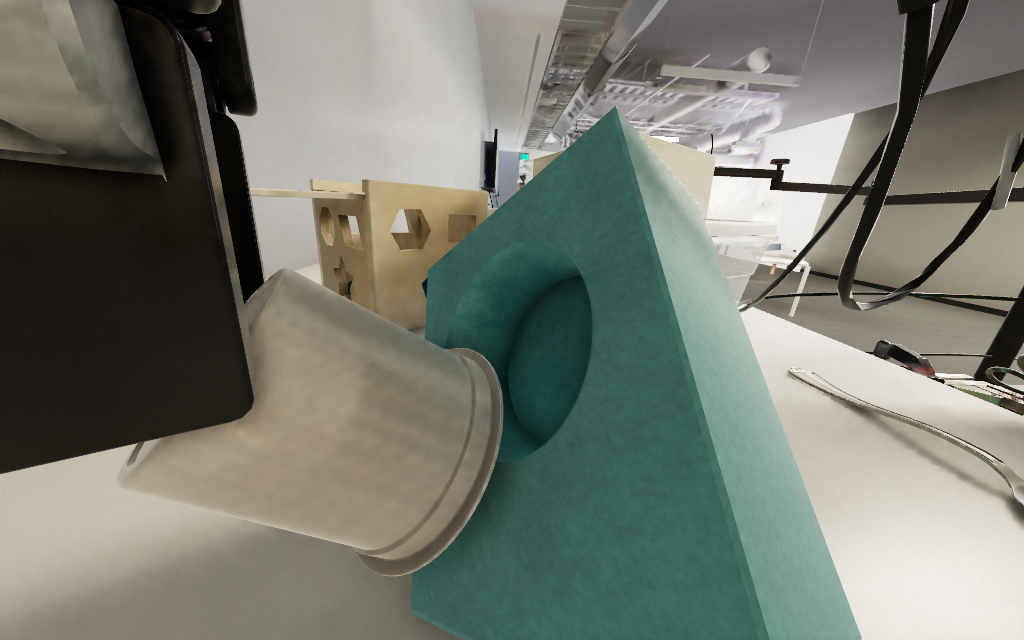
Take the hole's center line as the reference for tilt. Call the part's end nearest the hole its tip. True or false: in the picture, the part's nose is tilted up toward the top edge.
False
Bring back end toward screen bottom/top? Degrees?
Toward screen bottom, 17.5°
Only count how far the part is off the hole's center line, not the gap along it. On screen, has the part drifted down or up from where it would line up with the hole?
Down
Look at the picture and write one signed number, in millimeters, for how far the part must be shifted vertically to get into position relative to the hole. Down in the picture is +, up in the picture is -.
-25.5 mm
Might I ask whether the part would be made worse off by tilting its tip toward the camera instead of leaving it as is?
No
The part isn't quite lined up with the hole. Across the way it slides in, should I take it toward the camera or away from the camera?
toward
